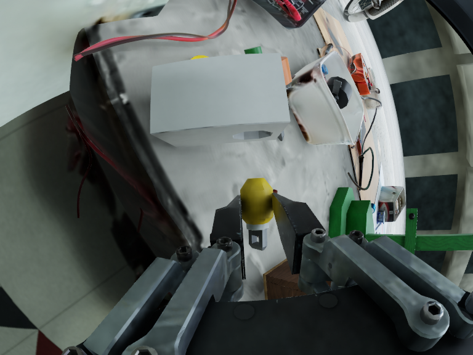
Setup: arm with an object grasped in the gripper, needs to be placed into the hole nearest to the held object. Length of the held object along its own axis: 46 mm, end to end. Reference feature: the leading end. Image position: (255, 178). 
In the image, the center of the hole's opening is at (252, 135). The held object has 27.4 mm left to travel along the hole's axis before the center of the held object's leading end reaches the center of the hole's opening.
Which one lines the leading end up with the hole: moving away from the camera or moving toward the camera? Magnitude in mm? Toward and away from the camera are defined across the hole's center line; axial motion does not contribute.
Hard to tell from this view: somewhere between 4.0 mm toward and 10.0 mm away. A closer look or another angle would help.
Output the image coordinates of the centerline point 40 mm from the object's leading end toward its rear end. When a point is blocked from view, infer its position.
(257, 239)
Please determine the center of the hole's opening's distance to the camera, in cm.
13.9 cm
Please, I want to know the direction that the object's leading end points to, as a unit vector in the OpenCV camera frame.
[-0.04, -1.00, -0.01]
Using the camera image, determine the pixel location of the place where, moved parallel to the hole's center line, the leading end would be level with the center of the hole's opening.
(252, 134)
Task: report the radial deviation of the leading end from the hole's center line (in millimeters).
2.2 mm
